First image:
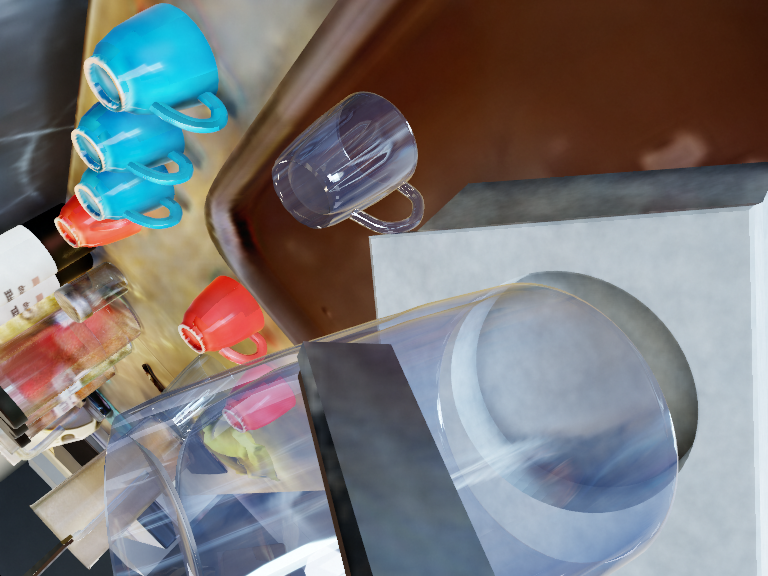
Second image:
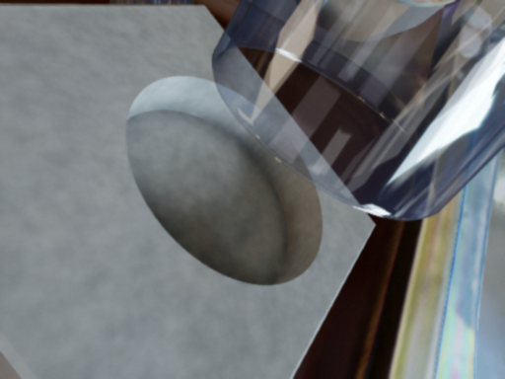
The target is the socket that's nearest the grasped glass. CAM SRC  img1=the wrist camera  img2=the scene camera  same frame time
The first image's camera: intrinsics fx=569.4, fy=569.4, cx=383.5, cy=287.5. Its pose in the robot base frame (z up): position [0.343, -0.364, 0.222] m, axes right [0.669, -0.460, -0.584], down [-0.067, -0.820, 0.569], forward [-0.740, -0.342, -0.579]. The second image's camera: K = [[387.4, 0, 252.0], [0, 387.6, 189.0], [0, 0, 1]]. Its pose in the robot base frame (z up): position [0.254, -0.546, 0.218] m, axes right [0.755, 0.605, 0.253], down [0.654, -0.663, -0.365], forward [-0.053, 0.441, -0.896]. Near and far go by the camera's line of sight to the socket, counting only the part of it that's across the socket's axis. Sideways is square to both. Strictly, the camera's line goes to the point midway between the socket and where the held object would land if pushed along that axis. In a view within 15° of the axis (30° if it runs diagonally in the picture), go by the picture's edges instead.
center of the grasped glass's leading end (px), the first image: (536, 422)
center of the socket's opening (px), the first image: (558, 393)
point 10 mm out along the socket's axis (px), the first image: (547, 402)
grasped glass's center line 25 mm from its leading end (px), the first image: (474, 448)
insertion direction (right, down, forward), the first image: [0.59, -0.14, 0.79]
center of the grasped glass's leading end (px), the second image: (329, 121)
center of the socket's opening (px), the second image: (239, 170)
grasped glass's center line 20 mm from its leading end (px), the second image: (372, 63)
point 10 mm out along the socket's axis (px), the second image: (257, 154)
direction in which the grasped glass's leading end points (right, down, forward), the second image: [-0.46, 0.68, 0.57]
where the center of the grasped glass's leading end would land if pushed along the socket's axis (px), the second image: (255, 182)
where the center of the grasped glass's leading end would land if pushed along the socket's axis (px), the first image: (578, 386)
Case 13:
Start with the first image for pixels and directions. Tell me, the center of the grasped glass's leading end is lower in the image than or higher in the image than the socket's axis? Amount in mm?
higher, 3.8 mm
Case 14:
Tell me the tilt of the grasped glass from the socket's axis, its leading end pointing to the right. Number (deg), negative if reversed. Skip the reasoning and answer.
14.6
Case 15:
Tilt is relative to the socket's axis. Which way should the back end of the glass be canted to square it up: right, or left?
It should be canted right.
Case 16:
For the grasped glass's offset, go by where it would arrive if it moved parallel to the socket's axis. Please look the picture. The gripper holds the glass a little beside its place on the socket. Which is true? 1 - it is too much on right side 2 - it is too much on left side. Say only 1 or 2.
1
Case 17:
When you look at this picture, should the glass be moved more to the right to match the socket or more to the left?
left
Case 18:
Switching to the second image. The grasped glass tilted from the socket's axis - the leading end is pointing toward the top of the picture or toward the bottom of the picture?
down
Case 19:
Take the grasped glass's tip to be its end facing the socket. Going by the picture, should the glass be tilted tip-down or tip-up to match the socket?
tip-up
